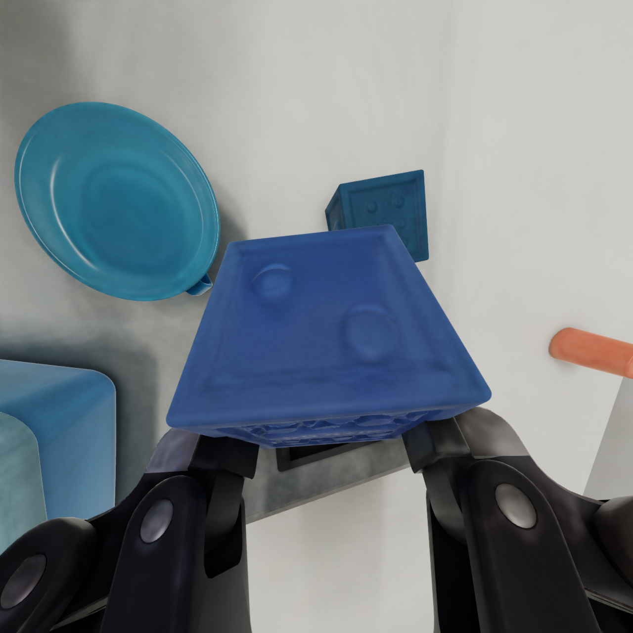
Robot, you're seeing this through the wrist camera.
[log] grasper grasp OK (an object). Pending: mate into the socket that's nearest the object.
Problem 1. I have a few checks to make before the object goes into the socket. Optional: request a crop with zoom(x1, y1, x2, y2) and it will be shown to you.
zoom(140, 210, 530, 600)
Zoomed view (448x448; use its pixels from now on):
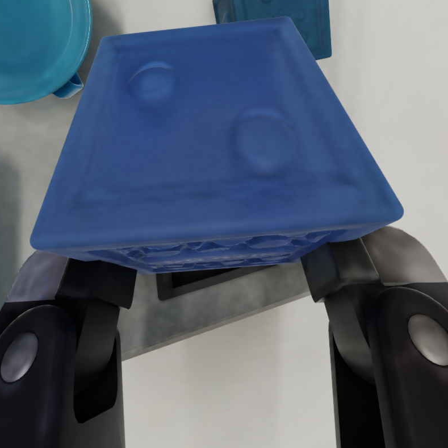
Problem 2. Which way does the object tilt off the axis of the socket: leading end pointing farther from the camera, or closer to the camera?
Farther
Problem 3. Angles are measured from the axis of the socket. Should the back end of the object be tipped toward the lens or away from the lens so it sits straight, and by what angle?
Away from the lens, 6°
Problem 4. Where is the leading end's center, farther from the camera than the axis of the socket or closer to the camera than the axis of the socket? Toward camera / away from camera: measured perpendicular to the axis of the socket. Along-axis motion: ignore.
Closer
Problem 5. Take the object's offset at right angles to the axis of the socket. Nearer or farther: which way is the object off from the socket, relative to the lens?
Nearer
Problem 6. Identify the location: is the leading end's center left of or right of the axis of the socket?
Right
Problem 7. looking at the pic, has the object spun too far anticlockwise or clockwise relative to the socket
clockwise
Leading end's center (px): (213,188)
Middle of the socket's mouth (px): (211,208)
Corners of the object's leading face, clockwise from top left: (150,138), (265,126), (305,262), (139,277)
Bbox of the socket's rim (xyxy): [152, 151, 290, 292]
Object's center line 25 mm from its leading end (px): (209,157)
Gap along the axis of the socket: 28.9 mm
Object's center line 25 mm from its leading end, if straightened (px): (207,150)
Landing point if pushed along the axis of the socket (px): (217,216)
